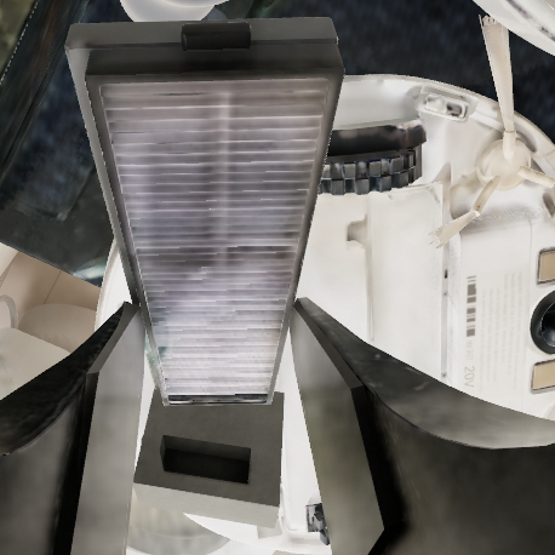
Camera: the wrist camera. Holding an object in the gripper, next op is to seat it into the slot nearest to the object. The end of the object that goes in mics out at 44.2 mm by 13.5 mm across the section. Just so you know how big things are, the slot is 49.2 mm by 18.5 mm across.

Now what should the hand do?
Swing the object's back end 5 degrees away from the camera, pivoting on its leading end. Roll it 9 degrees clockwise, as seen from its back end. Shift the object 5 mm left and 11 mm away from the camera. Then slide it straight in.
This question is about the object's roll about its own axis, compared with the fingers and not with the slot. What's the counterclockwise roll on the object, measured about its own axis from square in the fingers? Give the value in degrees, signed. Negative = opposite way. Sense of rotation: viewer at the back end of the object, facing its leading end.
-1
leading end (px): (211, 389)
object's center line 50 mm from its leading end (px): (210, 328)
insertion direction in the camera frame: [0.04, 0.71, 0.70]
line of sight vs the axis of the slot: 19 degrees
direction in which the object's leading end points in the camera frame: [0.03, 0.65, 0.76]
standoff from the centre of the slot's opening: 103 mm
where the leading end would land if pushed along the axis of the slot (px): (215, 480)
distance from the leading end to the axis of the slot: 12 mm
